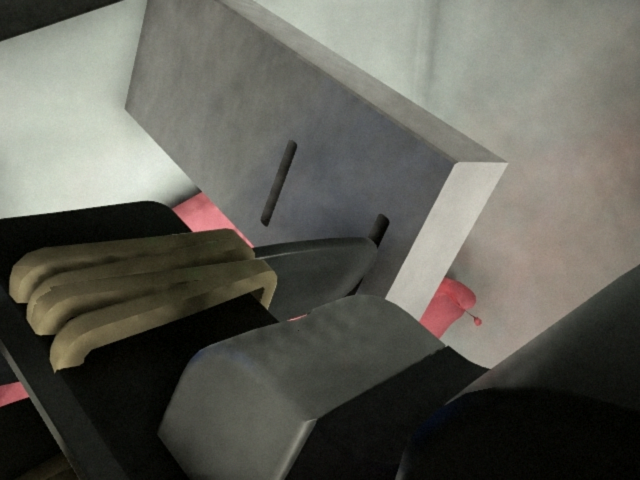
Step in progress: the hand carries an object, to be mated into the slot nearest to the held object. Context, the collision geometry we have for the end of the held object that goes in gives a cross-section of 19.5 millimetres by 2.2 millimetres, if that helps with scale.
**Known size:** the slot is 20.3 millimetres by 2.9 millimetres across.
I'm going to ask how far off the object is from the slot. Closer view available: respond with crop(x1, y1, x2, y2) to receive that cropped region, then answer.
crop(220, 150, 440, 370)
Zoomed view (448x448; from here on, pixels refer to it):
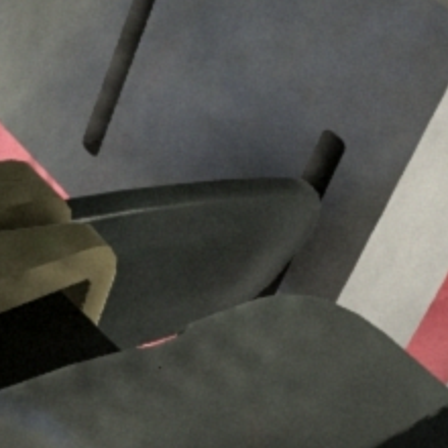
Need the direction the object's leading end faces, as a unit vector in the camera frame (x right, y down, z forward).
[0.70, -0.09, 0.70]
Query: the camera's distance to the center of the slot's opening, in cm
10.8 cm
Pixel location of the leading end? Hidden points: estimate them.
(289, 246)
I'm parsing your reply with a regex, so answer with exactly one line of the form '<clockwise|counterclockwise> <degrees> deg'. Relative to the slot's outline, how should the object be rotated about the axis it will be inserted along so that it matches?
counterclockwise 12 deg
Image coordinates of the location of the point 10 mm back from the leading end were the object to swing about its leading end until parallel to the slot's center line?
(209, 261)
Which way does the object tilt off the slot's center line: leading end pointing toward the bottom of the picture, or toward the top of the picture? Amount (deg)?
0°
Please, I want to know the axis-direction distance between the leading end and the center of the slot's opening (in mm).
1.4
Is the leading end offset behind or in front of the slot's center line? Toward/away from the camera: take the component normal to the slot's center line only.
In front
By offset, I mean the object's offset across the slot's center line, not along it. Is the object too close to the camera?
Yes.
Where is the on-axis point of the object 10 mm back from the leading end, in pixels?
(210, 261)
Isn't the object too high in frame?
No
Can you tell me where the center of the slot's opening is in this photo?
(291, 229)
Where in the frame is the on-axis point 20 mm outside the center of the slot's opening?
(122, 257)
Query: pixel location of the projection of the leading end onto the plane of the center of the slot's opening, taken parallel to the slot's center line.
(300, 244)
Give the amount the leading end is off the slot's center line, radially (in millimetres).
1.7
